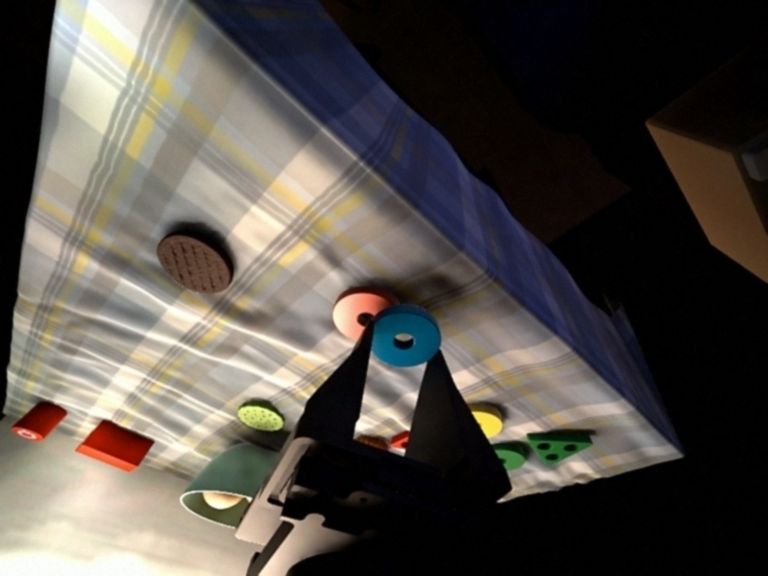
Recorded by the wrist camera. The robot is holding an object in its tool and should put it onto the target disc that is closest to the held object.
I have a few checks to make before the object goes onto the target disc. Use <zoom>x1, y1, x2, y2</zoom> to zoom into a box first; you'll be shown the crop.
<zoom>300, 190, 580, 470</zoom>
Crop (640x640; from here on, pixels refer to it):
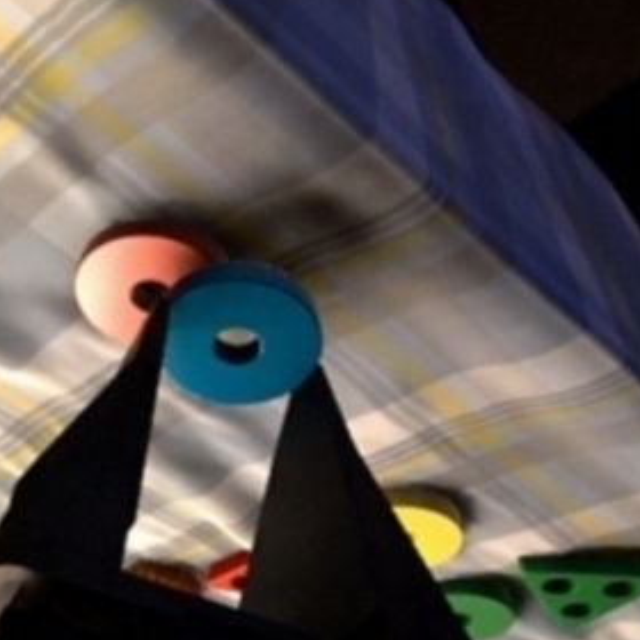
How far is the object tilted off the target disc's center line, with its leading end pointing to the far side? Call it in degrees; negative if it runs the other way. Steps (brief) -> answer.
Leading end at (237, 326)
10 mm back along its center line: (237, 352)
If it were straight, that would be at (235, 354)
The difference has a component of 2.2 px to the near side
At about 2.59 px/mm, that's 2.2 / 2.59 = 0.8 mm
Its rear end leans asin(0.8 / 10) = 5° that way, so its leading end points to the far side
=> 5
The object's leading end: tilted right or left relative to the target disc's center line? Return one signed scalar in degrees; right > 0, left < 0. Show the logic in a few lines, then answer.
Leading end at (237, 326)
10 mm back along its center line: (237, 352)
If it were straight, that would be at (235, 354)
The difference has a component of 1.2 px right
At about 3.82 px/mm, that's 1.2 / 3.82 = 0.3 mm
Its rear end leans asin(0.3 / 10) = 2° that way, so its leading end points left
=> -2
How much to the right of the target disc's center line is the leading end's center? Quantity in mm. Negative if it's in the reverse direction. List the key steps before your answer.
Leading end at (237, 326), target disc at (152, 297)
Gap along the axis ≈ 6.2 mm
Pushed straight on, it lands at (238, 310)
Its miss has a component of 86.5 px right
Scale that way ≈ 3.57 px/mm
Offset = 86.5 / 3.57 = 24.2 mm
=> 24.2
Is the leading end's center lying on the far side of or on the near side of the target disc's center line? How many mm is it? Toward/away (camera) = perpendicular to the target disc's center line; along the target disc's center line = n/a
far side, 0.6 mm
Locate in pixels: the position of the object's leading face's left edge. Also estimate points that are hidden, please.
(155, 317)
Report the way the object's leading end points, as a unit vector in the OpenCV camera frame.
[0.06, -0.55, 0.83]
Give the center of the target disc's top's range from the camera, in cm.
20.1 cm
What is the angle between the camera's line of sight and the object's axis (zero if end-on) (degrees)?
42 deg
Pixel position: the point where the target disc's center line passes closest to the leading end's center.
(149, 313)
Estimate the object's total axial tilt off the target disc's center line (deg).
5 deg
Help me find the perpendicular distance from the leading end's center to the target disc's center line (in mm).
24.2 mm
